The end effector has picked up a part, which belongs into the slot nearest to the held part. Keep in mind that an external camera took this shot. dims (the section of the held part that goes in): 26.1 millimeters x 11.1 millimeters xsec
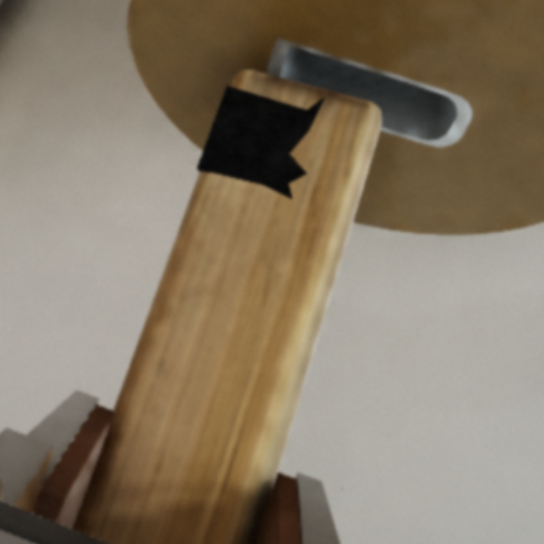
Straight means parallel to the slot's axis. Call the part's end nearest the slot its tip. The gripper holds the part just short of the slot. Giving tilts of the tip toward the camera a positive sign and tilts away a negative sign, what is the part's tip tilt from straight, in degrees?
+6°
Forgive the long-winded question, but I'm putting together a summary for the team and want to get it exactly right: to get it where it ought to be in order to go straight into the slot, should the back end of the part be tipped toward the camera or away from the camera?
Toward
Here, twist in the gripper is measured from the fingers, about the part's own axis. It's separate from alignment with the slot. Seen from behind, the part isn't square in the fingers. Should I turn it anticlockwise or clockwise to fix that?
clockwise
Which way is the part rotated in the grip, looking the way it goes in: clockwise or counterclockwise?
counterclockwise
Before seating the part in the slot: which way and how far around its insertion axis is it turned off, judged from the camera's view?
counterclockwise 5°
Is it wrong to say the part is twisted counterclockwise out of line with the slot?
No
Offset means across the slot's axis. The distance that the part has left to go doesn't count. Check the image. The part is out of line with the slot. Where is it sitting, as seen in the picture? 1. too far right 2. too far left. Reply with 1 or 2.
2
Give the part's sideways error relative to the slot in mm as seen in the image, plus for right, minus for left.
-9.1 mm
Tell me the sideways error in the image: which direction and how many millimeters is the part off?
Left, 9.1 mm
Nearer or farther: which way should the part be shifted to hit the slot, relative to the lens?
Nearer
